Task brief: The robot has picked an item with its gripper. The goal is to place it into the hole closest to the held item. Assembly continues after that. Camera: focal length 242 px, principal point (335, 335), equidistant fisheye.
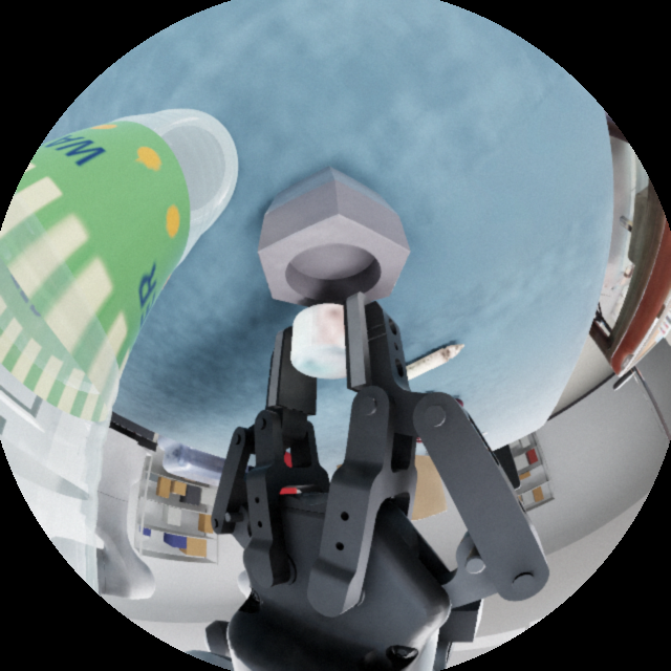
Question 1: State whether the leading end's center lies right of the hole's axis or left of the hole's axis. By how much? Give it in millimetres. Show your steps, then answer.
Leading end at (329, 325), hole at (333, 276)
Gap along the axis ≈ 8.9 mm
Pushed straight in, it lands at (328, 307)
Its miss has a component of 6.3 px left
Scale that way ≈ 2.42 px/mm
Offset = 6.3 / 2.42 = 2.6 mm
Answer: Left, 2.6 mm

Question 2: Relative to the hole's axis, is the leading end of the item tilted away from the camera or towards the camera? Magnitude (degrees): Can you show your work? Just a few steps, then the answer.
Leading end at (329, 325)
10 mm back along its center line: (329, 344)
If it were straight, that would be at (330, 346)
The difference has a component of 1.4 px towards the camera
At about 0.8 px/mm, that's 1.4 / 0.8 = 1.7 mm
Its rear end leans asin(1.7 / 10) = 10° that way, so its leading end points away from the camera
Answer: Away, 10°

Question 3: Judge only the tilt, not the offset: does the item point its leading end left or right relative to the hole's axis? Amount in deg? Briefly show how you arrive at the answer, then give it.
Leading end at (329, 325)
10 mm back along its center line: (329, 344)
If it were straight, that would be at (330, 346)
The difference has a component of 1.4 px left
At about 2.37 px/mm, that's 1.4 / 2.37 = 0.6 mm
Its rear end leans asin(0.6 / 10) = 3° that way, so its leading end points right
Answer: Right, 3°

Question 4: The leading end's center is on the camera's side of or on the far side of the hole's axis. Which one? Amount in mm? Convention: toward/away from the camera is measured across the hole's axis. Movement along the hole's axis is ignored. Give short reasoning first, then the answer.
Leading end at (329, 325), hole at (333, 276)
Gap along the axis ≈ 8.9 mm
Pushed straight in, it lands at (328, 307)
Its miss has a component of 30.3 px away from the camera
Scale that way ≈ 1.27 px/mm
Offset = 30.3 / 1.27 = 23.9 mm
Answer: Far side, 23.9 mm

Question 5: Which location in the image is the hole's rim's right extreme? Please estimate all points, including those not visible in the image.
(381, 275)

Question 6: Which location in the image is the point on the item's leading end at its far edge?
(330, 343)

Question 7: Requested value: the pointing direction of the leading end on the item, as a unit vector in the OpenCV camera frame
[0.01, -0.84, 0.54]

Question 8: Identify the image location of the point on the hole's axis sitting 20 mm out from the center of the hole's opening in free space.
(336, 325)

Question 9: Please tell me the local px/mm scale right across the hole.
2.7
